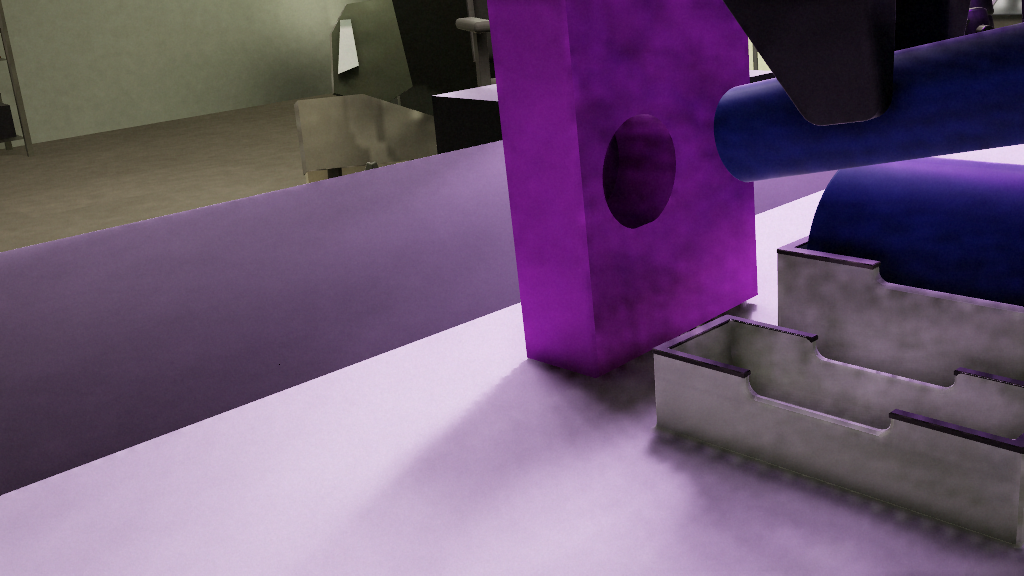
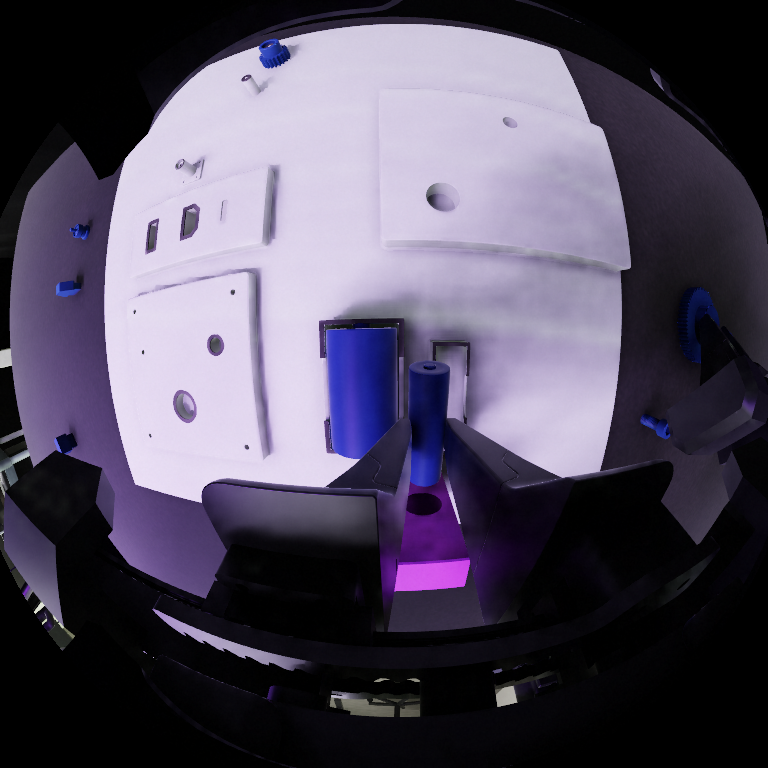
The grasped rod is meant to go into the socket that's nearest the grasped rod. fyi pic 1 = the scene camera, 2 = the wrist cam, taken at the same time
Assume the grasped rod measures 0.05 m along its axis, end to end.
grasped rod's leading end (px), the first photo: (740,135)
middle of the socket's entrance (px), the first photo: (640,171)
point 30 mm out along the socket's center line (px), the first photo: (794,189)
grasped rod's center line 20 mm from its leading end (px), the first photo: (855,114)
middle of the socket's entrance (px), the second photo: (422,503)
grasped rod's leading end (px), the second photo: (423,475)
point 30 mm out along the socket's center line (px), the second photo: (424,448)
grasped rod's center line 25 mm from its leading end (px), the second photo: (426,427)
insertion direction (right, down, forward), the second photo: [0.02, 0.98, 0.20]
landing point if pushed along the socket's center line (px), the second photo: (422,512)
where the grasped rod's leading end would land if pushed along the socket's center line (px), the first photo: (640,127)

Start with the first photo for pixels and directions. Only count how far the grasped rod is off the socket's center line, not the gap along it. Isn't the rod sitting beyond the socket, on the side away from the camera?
No

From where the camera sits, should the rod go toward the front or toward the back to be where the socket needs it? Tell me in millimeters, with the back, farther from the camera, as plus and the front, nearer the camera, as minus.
+1.2 mm

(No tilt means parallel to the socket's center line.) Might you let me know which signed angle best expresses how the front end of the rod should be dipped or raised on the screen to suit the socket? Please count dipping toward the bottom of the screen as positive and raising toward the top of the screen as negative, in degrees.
-12°

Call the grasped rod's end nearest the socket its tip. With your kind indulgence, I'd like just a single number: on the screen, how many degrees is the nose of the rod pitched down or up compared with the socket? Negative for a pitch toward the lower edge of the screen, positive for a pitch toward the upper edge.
-12°

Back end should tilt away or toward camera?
away

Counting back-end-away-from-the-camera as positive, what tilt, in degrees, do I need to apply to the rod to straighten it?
3 degrees

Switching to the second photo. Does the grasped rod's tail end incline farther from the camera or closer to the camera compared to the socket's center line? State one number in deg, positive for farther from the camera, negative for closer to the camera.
-12

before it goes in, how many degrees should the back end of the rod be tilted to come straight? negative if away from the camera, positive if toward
-12°

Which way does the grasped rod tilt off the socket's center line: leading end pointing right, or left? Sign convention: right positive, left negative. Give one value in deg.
-2

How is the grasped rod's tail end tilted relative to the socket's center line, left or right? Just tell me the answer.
right
